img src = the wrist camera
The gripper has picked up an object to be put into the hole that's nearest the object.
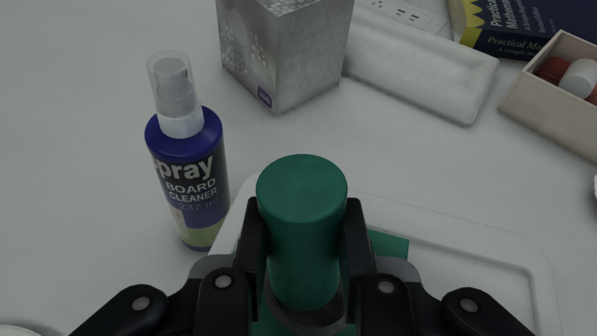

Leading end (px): (304, 278)
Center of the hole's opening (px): (313, 285)
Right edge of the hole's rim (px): (353, 296)
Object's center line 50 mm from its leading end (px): (302, 204)
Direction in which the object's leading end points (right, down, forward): [0.03, 0.70, 0.71]
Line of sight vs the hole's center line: 22 deg
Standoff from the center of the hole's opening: 2 mm
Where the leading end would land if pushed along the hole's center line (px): (304, 280)
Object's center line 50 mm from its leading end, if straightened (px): (317, 218)

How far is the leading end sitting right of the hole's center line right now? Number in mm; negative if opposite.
-4

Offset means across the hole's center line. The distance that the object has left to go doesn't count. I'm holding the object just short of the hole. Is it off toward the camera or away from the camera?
It's off away from the camera.

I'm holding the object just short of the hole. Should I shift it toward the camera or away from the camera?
I should shift it toward the camera.

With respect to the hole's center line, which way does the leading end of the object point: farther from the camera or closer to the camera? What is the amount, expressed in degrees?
Closer, 5 deg

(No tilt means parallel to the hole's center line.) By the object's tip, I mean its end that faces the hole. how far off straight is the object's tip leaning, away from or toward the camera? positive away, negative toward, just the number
-5°

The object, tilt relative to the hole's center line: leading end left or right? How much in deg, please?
Right, 7 deg
